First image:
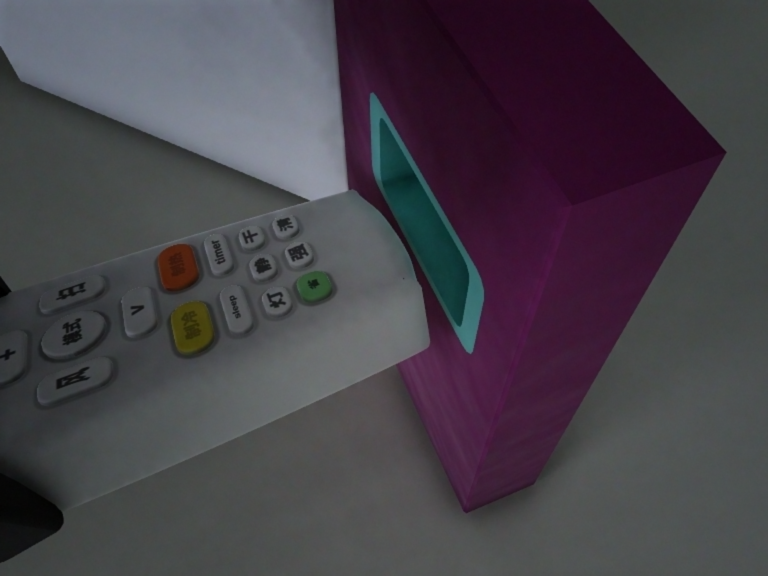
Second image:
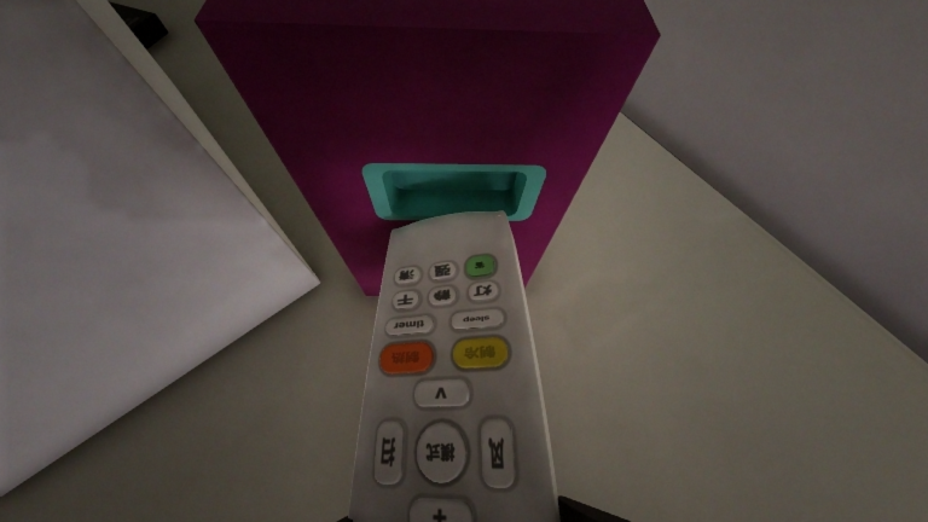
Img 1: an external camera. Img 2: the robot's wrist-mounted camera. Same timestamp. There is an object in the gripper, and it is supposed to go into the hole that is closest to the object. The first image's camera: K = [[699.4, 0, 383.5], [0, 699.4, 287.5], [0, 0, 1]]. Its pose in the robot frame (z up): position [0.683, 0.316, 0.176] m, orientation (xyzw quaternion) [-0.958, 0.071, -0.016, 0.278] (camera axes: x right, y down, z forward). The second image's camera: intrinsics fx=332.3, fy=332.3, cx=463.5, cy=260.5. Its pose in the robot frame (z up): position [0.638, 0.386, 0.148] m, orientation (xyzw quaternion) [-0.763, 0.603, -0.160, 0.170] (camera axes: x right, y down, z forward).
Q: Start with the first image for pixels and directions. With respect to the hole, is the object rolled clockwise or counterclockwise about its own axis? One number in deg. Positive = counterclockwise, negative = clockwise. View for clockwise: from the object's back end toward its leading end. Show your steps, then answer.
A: Across its leading end, its midline runs from [394, 224] to [407, 293]
Matched to the hole, that would run from [400, 234] to [401, 284]
So it's rolled about 18° counterclockwise
So: 18

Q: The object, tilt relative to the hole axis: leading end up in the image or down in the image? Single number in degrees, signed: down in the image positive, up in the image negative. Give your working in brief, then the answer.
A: Leading end at [401, 260]
50 mm back along its center line: [173, 343]
If it were straight, that would be at [171, 340]
The difference has a component of 3.9 px down in the image
At about 4.97 px/mm, that's 3.9 / 4.97 = 0.8 mm
Its back end leans asin(0.8 / 50) = 1° that way, so its leading end points up in the image
So: -1

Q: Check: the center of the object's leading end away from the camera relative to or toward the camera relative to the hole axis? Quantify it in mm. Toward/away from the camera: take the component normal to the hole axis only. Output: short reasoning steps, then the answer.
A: The first image: leading end at [401, 260], hole at [419, 221]
The second image: leading end at [453, 227], hole at [454, 195]
Let g be the gap along the axis, d the offset away from the first image's camera, and s the offset downward in the first image
s ≈ 6.6 mm
In the first image it looks 6.4 mm out along the axis: 0.96 g + 0.27 d - 0.01 s = 6.4
In the second image it looks -0.5 mm across the axis (right is positive): -0.57 d + 0.82 s = -0.5
Solving: g = 3.8 mm, d = 10.4 mm
So: Away, 10.4 mm

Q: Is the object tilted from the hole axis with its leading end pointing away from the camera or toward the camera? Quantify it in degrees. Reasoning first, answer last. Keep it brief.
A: If it were straight, the object would be seen about 77° from end-on
It's seen about 78° from end-on
Its back end leans 78 - 77 = 1° away from the camera, so its leading end points toward the camera
So: Toward, 1°
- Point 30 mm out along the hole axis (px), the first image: [276, 268]
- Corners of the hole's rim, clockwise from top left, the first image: [379, 111], [471, 271], [460, 332], [380, 183]
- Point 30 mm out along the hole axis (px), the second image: [455, 284]
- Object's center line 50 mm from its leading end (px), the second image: [454, 383]
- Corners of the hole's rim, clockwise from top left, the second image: [380, 170], [529, 172], [515, 216], [392, 215]
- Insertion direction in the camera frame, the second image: [-0.02, -0.89, 0.45]
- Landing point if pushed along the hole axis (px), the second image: [453, 217]
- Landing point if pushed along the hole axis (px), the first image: [417, 255]
